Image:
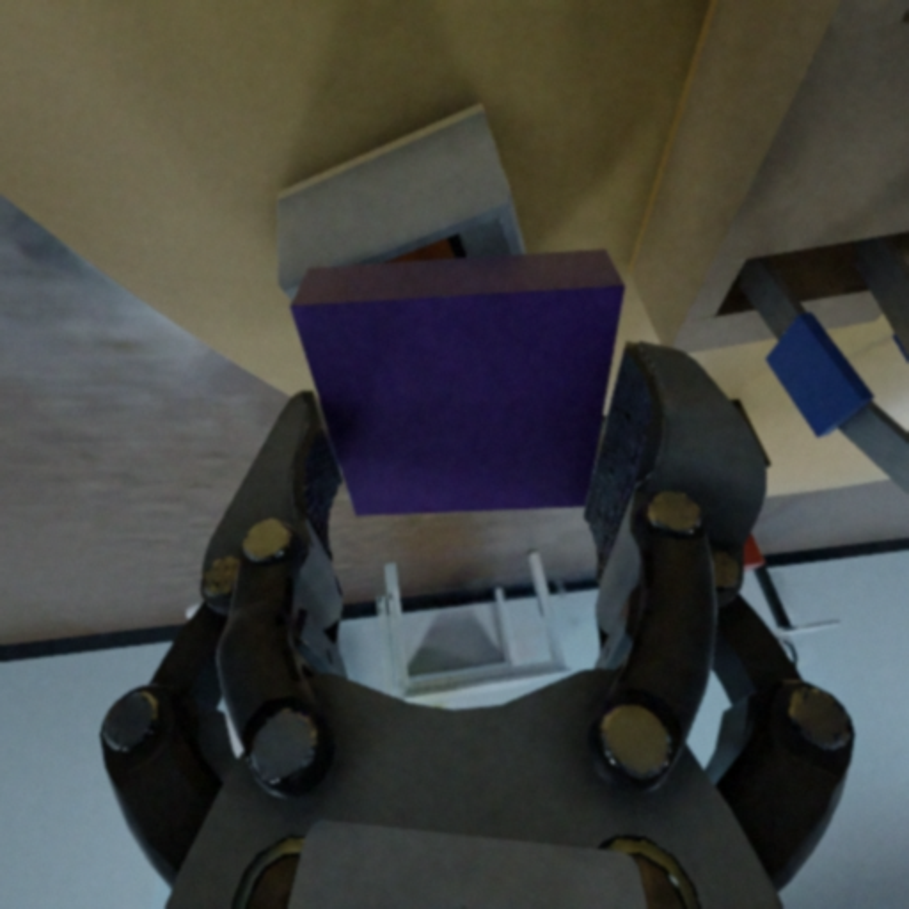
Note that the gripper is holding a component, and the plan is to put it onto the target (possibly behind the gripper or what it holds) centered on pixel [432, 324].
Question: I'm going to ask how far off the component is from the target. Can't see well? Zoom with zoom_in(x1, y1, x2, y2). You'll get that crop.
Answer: zoom_in(250, 0, 760, 510)
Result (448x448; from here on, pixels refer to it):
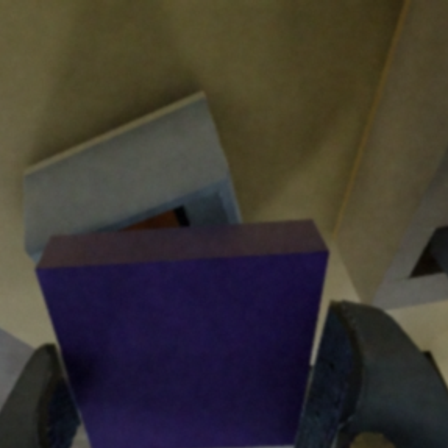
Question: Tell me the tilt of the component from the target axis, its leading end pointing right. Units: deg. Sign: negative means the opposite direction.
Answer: 7
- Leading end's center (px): [187, 334]
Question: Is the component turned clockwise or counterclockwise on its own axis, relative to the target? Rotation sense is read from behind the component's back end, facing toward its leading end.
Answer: Clockwise
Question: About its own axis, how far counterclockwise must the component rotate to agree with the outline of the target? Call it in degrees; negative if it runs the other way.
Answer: 16
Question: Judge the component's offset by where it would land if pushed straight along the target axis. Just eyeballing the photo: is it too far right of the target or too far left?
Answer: It's too far right.
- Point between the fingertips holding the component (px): [187, 338]
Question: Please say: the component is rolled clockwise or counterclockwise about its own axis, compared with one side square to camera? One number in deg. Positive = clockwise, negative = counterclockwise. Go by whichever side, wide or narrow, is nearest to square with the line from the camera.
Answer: -3
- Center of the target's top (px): [160, 285]
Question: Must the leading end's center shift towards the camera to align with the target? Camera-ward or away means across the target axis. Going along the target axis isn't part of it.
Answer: Yes
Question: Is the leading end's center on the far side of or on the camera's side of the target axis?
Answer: Far side
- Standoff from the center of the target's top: 18 mm
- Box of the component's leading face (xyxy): [49, 218, 313, 415]
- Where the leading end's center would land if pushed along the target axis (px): [177, 288]
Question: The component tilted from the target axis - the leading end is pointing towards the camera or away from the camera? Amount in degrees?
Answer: 20° away
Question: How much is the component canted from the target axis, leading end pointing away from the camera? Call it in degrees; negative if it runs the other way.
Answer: 20
